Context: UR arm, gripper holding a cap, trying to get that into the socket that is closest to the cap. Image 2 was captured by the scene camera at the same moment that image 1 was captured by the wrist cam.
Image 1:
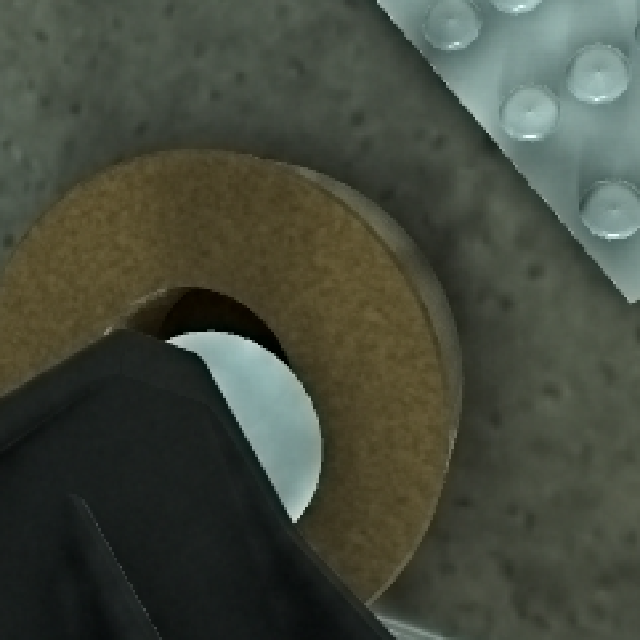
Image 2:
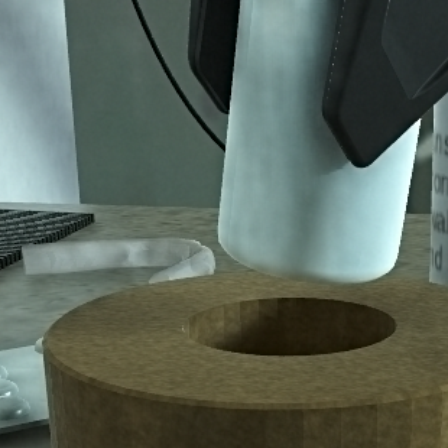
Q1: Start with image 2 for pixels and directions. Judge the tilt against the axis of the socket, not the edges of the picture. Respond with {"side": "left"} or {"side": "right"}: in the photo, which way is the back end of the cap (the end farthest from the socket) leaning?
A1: {"side": "right"}
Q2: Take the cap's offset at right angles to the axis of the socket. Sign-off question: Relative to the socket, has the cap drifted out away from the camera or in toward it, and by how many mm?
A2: Out away from the camera, 9 mm
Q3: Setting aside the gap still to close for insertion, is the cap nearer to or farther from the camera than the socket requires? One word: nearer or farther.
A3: farther
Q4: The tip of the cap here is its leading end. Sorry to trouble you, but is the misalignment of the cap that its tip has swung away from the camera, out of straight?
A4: Yes
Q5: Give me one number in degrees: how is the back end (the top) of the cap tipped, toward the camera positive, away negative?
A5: +5.8°
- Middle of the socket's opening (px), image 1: [188, 398]
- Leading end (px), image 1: [224, 429]
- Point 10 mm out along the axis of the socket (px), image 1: [165, 411]
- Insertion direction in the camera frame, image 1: [0.35, 0.04, 0.93]
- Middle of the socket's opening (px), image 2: [290, 324]
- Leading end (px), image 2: [306, 256]
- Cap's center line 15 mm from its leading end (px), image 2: [318, 167]
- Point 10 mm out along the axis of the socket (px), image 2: [289, 263]
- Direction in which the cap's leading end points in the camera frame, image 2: [-0.16, 0.89, 0.42]
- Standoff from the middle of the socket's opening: 9 mm
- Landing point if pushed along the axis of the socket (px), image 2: [307, 310]
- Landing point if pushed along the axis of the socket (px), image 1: [242, 416]
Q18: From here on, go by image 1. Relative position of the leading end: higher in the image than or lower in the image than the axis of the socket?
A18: Lower
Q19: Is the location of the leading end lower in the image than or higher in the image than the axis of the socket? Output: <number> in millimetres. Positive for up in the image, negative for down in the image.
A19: -2
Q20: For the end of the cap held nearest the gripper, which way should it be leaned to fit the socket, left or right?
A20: right
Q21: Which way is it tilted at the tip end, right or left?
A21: right
